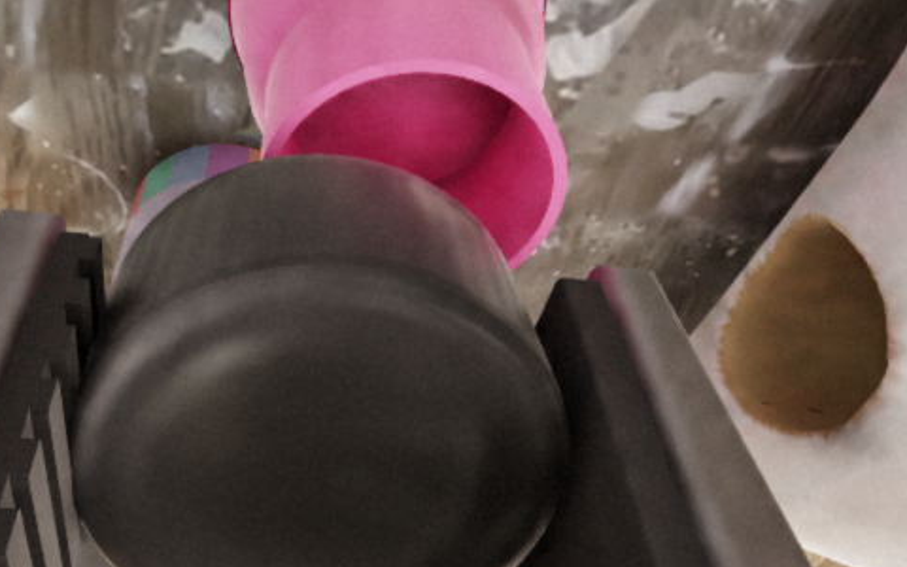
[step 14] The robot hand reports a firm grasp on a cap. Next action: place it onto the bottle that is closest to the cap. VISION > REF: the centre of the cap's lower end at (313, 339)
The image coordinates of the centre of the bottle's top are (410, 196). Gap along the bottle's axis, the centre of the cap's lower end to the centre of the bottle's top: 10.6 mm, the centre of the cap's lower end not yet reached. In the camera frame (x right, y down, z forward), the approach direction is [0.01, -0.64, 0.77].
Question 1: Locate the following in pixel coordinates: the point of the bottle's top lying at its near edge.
(409, 57)
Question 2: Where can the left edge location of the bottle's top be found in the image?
(257, 206)
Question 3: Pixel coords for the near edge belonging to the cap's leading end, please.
(293, 152)
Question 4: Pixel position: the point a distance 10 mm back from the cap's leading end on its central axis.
(316, 417)
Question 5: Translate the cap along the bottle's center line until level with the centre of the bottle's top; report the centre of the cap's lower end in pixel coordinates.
(314, 258)
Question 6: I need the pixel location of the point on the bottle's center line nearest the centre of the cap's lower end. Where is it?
(421, 276)
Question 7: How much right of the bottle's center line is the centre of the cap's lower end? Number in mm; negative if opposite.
-9.4
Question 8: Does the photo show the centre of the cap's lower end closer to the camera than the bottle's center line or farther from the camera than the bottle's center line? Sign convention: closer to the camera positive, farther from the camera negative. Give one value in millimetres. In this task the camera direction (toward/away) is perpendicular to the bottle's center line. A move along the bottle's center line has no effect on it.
-6.9
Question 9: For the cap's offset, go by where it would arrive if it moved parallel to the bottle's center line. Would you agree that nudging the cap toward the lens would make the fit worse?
No
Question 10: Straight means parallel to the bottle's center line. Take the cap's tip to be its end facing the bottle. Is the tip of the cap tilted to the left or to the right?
The tip is tilted to the left.
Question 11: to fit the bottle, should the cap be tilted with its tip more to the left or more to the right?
right
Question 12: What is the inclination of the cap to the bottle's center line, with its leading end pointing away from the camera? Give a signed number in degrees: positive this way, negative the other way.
12
